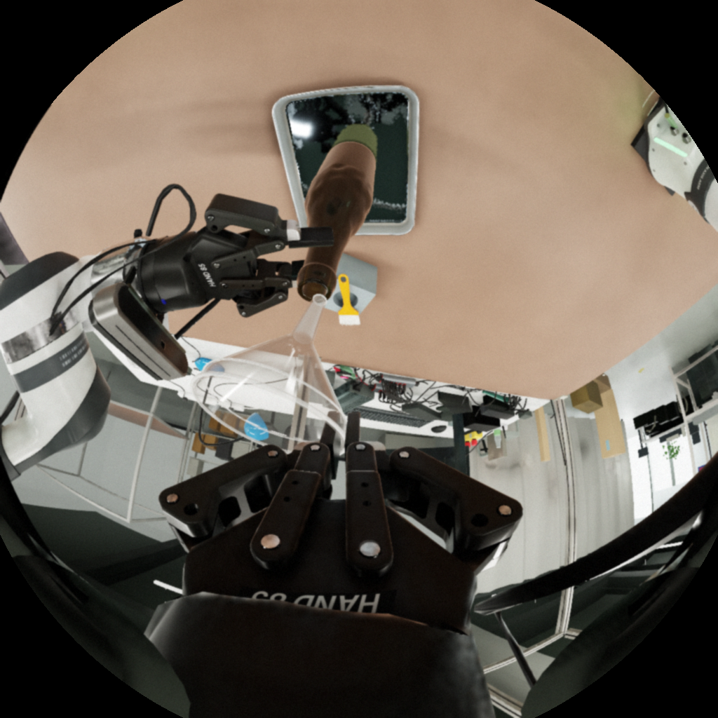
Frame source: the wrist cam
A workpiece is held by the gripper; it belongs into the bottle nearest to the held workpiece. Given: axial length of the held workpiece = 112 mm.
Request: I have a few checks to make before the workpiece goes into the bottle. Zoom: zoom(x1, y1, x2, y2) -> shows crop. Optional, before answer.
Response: zoom(260, 250, 360, 350)
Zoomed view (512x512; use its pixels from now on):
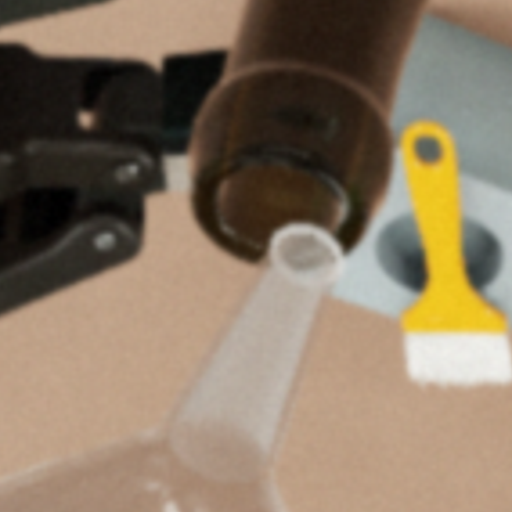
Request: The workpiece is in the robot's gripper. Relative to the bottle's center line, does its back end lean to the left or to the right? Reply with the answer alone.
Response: left
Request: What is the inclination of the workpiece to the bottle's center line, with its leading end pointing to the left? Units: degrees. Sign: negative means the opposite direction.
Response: -10
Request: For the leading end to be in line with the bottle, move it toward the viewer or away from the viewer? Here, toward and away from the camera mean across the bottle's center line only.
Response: toward
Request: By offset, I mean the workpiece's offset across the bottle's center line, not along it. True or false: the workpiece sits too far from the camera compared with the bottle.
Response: True
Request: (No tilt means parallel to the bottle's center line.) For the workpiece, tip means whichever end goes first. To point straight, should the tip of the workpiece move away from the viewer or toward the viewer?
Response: toward
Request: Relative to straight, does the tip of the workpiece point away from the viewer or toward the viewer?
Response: away
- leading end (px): [308, 252]
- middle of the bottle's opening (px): [277, 212]
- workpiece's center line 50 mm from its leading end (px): [196, 489]
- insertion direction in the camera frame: [0.08, -0.86, 0.50]
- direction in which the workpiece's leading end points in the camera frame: [0.21, -0.77, 0.60]
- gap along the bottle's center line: 0.0040 m
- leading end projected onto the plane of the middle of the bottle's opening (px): [312, 233]
